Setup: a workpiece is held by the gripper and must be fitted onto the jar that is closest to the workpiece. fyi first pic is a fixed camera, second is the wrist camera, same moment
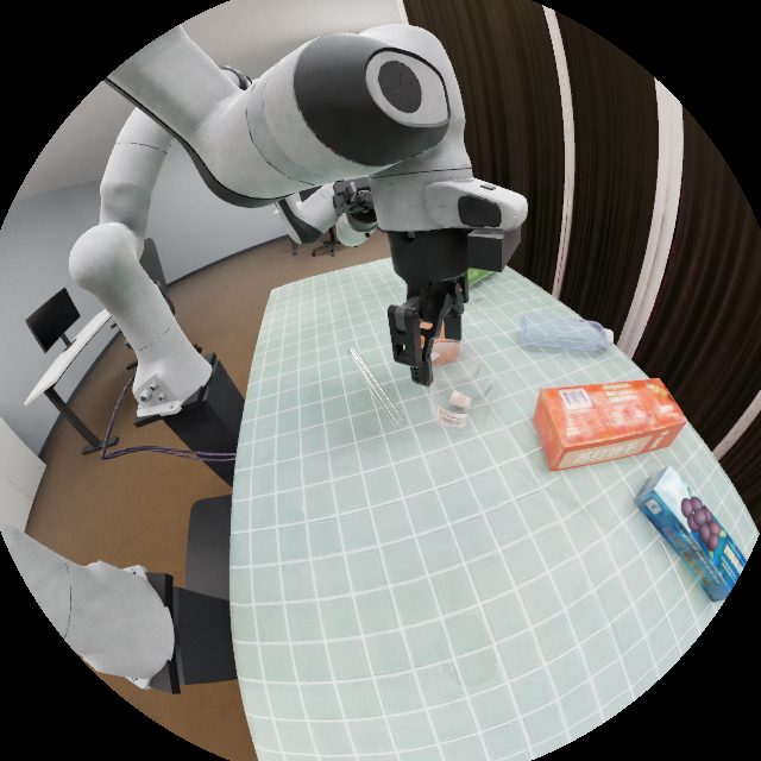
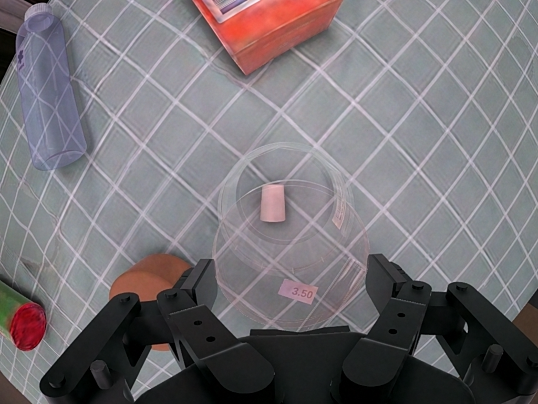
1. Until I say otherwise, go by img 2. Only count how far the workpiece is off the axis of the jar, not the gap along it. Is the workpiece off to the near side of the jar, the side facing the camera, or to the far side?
far

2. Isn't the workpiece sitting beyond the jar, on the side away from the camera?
Yes

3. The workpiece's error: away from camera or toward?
Away from the camera.
